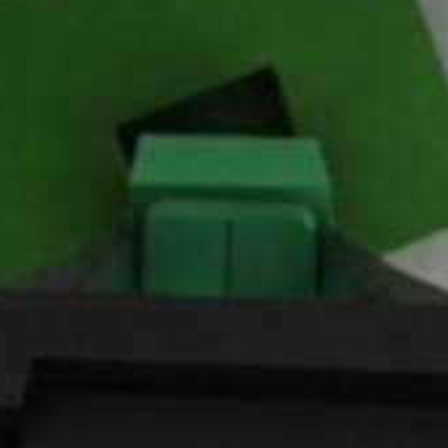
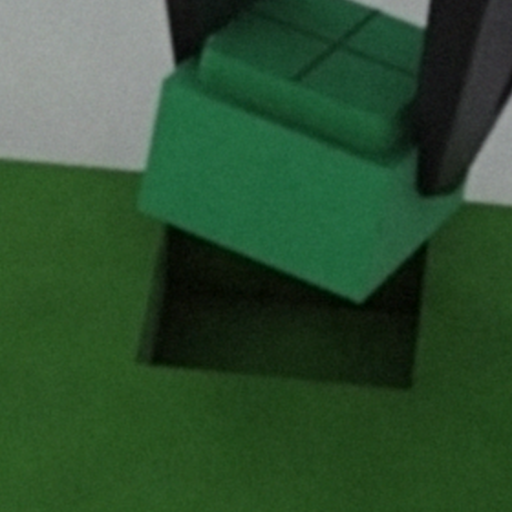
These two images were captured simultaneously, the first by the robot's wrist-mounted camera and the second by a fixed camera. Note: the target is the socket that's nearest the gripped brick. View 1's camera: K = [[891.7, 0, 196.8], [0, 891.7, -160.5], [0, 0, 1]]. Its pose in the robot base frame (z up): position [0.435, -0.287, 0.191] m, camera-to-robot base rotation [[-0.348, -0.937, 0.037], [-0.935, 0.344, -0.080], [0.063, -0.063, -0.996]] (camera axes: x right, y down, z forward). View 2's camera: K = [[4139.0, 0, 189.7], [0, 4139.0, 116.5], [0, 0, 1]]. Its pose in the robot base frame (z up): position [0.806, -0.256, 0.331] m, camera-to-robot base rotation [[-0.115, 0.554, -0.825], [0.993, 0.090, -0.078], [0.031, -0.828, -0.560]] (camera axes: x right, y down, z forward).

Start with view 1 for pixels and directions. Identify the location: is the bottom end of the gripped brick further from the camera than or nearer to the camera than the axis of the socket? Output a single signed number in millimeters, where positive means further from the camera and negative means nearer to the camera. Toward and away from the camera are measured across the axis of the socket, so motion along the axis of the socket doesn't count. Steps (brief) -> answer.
View 1: leading end at (227, 221), socket at (221, 181)
View 2: leading end at (301, 207), socket at (285, 295)
Let g be the gap along the axis, d the offset away from view 1's camera, and s the offset to the right in view 1
s ≈ -0.9 mm
In view 1 it looks 6.8 mm out along the axis: 0.31 g + 0.95 d + 0.01 s = 6.8
In view 2 it looks 11.3 mm out along the axis: 0.8 g + 0.59 d + 0.09 s = 11.3
Solving: g = 11.8 mm, d = 3.3 mm
Answer: 3.3
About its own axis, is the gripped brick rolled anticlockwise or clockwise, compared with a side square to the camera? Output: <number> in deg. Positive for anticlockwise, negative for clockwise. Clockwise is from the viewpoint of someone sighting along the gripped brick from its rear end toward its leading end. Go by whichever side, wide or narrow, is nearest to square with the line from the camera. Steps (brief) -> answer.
Across its leading end, its midline runs from (139, 219) to (315, 224)
Square to the camera, that would run from (139, 222) to (315, 221)
So it's rolled about 2° clockwise
Answer: -2
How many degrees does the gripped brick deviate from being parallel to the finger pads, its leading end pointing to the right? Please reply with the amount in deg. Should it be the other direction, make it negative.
0
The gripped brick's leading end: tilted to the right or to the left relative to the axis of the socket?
right
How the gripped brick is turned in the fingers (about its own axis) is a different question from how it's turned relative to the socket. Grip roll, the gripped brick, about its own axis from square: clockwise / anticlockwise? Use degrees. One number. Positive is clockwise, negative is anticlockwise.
0
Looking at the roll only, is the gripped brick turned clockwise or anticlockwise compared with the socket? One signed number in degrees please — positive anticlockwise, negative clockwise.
-21
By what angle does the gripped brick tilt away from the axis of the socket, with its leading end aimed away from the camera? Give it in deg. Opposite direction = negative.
-6
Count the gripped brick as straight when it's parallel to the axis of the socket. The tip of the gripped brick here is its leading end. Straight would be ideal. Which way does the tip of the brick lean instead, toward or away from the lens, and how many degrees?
Toward the lens, 6°
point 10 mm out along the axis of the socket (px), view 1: (226, 198)
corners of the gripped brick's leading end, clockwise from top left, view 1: (140, 134), (317, 138), (313, 309), (138, 303)
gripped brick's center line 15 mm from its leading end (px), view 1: (227, 267)
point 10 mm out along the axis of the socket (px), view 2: (289, 231)
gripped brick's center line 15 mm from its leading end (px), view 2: (323, 106)
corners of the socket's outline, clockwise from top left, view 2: (167, 205), (430, 229), (411, 390), (134, 363)
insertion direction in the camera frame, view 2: [-0.03, 0.83, 0.56]
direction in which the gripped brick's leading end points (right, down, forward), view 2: [-0.17, 0.86, 0.49]
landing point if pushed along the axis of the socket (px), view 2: (297, 280)
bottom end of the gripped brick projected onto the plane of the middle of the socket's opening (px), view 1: (221, 200)
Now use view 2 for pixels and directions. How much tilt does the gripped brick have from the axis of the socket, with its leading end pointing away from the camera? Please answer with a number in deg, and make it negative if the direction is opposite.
-5
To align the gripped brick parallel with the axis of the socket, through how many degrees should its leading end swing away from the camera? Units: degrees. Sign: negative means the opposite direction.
5
